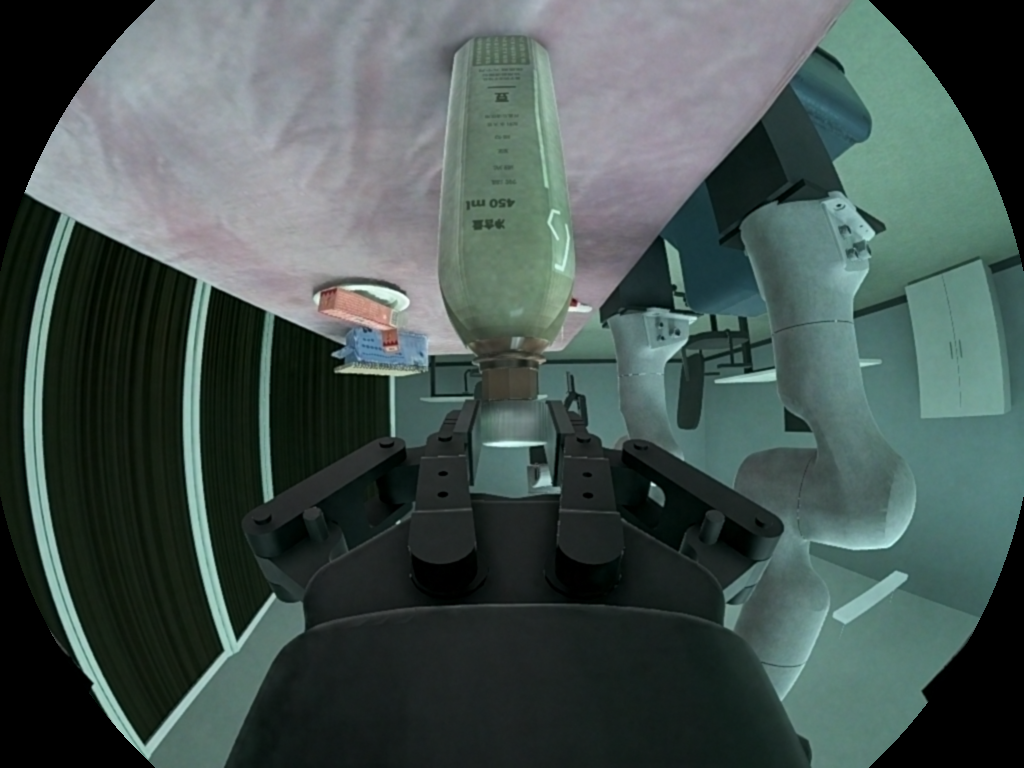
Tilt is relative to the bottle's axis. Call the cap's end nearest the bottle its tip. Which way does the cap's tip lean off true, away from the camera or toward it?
Away
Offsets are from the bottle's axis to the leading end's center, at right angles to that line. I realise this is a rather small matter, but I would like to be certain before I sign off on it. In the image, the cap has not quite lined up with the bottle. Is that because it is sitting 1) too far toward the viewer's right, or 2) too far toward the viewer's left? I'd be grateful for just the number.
1
